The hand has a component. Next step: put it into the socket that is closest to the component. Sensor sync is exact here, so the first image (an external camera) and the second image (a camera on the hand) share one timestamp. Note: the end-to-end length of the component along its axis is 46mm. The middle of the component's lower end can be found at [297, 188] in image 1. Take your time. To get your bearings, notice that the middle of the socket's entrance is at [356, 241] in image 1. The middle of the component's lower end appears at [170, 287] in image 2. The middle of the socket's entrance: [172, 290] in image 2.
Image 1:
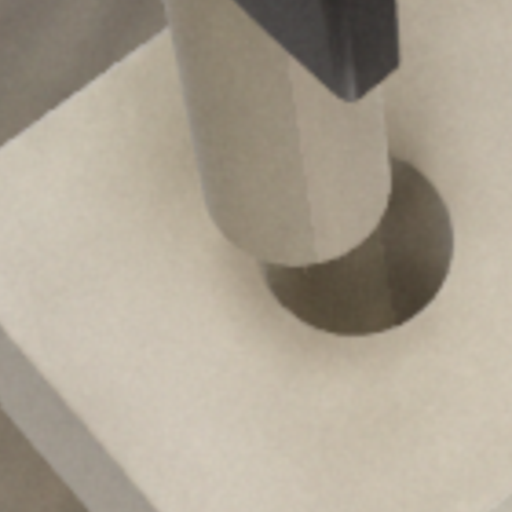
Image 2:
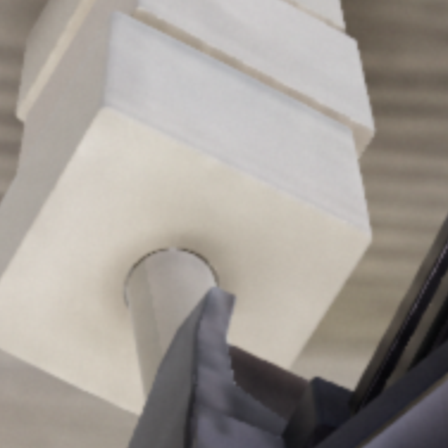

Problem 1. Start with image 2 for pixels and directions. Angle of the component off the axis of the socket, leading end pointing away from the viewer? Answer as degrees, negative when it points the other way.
1
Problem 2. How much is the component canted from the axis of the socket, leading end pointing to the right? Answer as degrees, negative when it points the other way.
-5
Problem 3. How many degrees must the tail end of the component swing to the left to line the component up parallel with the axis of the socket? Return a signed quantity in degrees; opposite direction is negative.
5
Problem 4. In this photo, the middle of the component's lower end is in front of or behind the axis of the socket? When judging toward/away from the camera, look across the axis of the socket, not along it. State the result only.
in front
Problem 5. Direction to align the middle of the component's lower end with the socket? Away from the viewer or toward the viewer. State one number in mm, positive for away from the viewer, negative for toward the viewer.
3
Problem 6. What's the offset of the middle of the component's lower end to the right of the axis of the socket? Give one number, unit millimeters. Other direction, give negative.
0
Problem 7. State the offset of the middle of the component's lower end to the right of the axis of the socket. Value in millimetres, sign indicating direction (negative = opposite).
0
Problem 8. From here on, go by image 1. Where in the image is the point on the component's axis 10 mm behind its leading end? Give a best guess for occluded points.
[280, 77]
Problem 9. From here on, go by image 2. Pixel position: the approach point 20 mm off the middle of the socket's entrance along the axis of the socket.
[172, 390]
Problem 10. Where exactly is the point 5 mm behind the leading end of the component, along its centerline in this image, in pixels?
[175, 310]
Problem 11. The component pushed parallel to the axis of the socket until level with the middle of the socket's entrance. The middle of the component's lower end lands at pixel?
[170, 268]
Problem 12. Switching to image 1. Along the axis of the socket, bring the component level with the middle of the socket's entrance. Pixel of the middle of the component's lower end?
[305, 225]
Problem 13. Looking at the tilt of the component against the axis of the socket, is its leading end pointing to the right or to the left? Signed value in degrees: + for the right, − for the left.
-2
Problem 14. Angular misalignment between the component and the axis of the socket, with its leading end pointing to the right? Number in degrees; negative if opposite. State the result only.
-2
